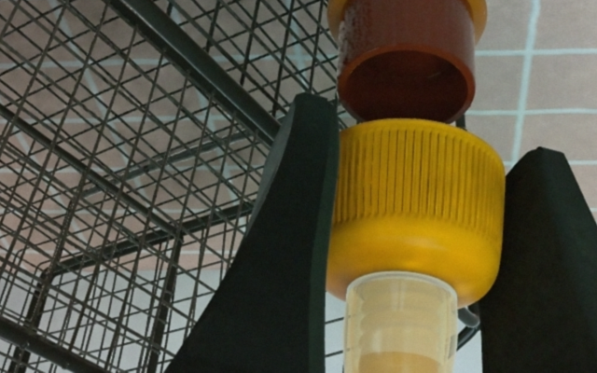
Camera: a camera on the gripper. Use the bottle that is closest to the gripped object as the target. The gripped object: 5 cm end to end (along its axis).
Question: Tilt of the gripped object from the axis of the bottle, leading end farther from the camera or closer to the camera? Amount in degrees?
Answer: 4.6° closer
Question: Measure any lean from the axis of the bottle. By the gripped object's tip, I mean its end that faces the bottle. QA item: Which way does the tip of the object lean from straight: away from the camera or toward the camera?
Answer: The tip leans 4.6° toward the camera.
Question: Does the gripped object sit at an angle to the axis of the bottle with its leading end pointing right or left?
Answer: right
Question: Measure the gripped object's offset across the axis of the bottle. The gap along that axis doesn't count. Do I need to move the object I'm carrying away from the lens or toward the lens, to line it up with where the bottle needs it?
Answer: I need to move it toward the lens.
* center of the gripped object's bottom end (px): [407, 170]
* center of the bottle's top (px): [406, 92]
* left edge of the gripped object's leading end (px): [312, 166]
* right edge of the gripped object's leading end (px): [504, 174]
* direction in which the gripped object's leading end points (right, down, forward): [0.07, -0.80, 0.60]
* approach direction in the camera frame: [0.04, -0.75, 0.67]
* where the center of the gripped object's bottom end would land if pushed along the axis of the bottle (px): [407, 113]
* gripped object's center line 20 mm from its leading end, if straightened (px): [407, 278]
